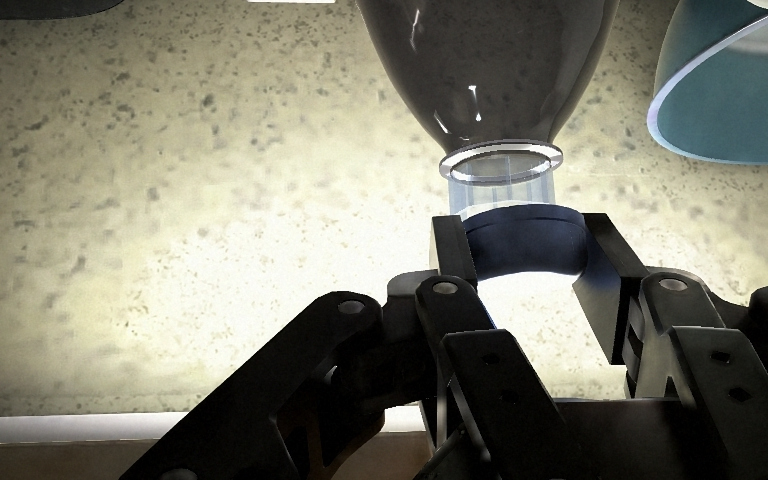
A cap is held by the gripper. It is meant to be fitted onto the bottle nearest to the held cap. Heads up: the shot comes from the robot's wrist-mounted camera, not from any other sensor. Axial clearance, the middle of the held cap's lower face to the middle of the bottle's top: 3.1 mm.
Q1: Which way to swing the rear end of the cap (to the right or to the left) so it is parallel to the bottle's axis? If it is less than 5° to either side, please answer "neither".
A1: neither
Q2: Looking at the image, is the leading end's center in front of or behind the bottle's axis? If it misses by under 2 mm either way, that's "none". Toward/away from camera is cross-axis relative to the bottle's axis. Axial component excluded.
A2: none
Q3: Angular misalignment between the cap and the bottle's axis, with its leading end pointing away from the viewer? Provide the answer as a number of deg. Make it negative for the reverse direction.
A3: 4.1
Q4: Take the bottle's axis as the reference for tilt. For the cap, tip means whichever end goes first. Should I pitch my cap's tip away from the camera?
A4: No.
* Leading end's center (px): (518, 225)
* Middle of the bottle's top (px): (503, 215)
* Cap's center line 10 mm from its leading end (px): (522, 263)
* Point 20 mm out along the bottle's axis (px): (508, 292)
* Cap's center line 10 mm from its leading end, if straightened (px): (521, 264)
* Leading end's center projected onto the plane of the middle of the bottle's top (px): (517, 214)
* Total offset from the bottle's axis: 3.6 mm
